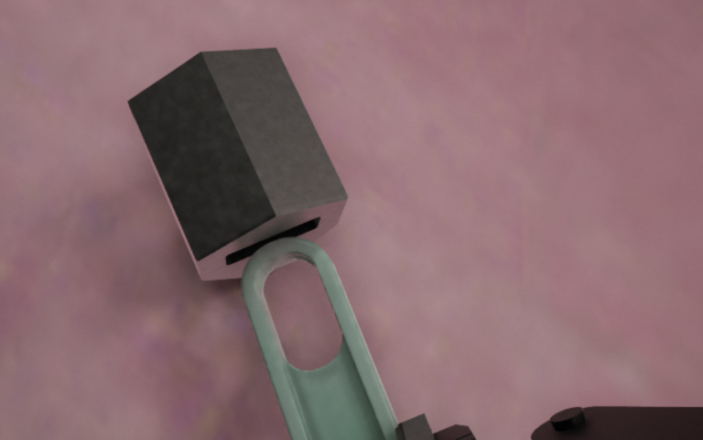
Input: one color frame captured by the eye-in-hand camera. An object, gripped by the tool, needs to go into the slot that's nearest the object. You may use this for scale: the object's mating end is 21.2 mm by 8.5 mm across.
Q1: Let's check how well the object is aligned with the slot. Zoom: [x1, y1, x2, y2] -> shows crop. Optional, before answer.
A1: [160, 80, 520, 440]
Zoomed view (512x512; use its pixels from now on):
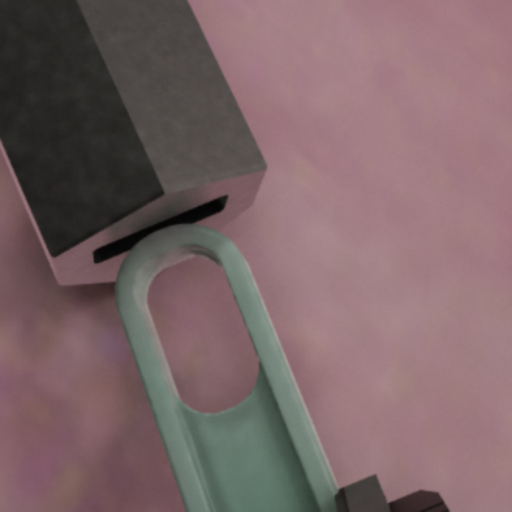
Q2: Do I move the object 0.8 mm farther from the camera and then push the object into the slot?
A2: Not yet. That move goes the wrong way. Swing the object's rear end 4° right and 4° farther from the camera, pivoting on its leading end. Roll it 13° clockwise, as seen from its rear end. Move the object 0.8 mm closer to the camera. Then push it straight in.
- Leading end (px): (164, 234)
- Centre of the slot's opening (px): (160, 229)
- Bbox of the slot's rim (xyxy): [92, 193, 229, 265]
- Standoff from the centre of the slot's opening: 0.8 mm
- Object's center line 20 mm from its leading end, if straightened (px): (217, 350)
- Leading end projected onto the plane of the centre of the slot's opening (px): (162, 230)
